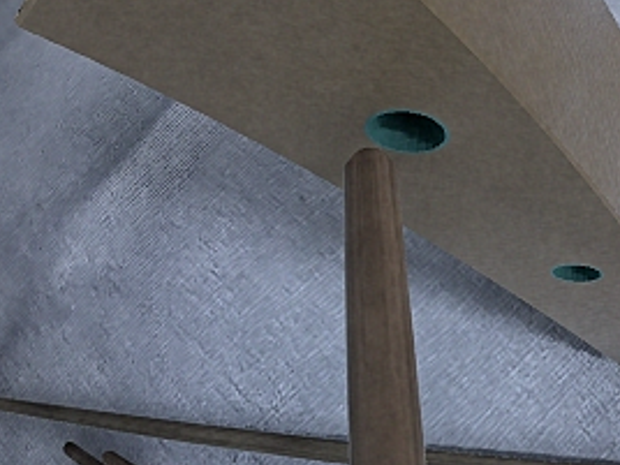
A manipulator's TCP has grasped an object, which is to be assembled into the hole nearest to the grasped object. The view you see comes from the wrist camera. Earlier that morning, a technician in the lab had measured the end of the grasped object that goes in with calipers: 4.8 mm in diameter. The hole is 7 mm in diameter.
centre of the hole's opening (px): [406, 132]
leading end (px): [369, 160]
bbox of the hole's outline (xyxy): [368, 111, 445, 151]
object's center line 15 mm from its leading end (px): [377, 297]
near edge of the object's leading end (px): [370, 141]
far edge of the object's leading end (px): [368, 179]
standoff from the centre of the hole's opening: 4 mm
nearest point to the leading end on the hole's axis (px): [402, 166]
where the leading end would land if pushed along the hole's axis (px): [374, 126]

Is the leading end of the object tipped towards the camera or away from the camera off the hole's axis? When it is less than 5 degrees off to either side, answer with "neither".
away

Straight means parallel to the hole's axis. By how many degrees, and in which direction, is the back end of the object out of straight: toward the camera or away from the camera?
21°, toward the camera

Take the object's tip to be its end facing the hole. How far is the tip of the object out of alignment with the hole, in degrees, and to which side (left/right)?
8 degrees, left

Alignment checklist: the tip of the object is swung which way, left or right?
left

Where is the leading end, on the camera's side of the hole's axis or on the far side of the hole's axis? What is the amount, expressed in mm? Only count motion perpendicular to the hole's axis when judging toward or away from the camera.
0 mm
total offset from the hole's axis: 3 mm
